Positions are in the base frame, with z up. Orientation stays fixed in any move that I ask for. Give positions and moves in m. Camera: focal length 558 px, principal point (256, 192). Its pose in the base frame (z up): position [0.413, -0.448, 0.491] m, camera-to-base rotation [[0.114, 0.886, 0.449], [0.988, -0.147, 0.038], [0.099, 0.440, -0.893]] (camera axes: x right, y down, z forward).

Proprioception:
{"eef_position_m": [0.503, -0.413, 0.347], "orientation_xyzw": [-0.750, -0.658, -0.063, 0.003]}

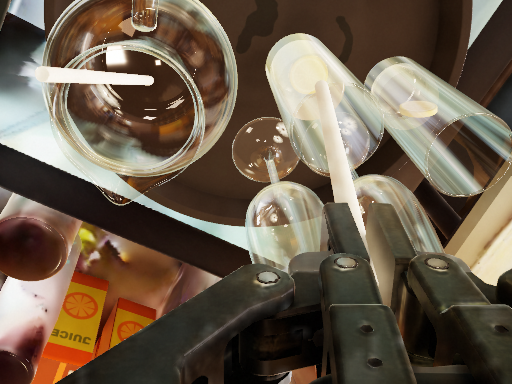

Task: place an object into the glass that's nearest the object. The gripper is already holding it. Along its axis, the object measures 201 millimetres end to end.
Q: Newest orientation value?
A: [-0.750, -0.658, -0.063, 0.003]
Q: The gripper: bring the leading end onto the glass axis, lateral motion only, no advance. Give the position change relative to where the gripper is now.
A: [0.029, 0.009, 0.000]
